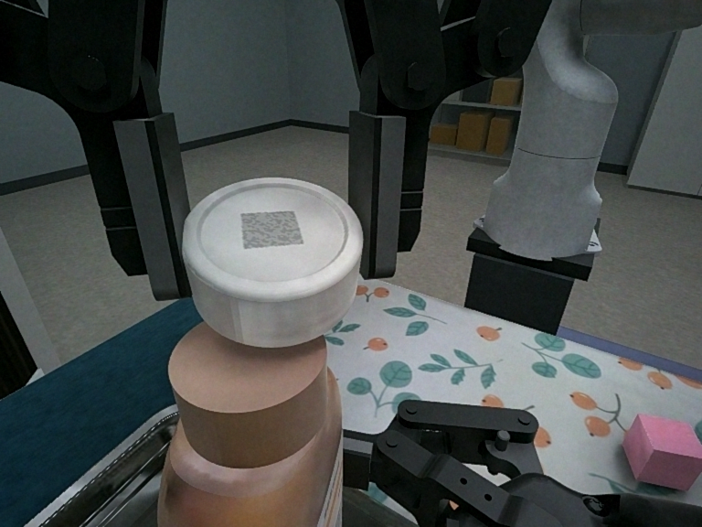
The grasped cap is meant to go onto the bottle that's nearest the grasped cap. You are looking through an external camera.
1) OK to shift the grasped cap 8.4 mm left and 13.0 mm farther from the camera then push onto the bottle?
No. That move goes the wrong way. Tilt the grasped cap's back end 17° farther from the camera, pivoting on its lower end. Shift the grasped cap 8.4 mm left and 13.0 mm closer to the camera. Then guide it straight on.

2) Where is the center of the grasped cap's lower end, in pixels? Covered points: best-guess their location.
(277, 279)

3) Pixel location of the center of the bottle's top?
(250, 350)

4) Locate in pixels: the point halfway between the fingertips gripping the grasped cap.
(277, 253)

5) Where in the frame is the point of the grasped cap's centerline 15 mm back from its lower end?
(275, 236)

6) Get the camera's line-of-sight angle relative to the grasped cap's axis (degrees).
42°

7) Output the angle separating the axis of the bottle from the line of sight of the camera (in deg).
50°

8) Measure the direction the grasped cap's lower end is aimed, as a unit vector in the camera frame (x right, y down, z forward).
[-0.10, 0.69, 0.71]

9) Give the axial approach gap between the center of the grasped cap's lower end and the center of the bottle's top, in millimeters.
11.2 mm

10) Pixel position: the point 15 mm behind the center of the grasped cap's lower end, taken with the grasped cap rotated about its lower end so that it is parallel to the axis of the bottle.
(272, 225)
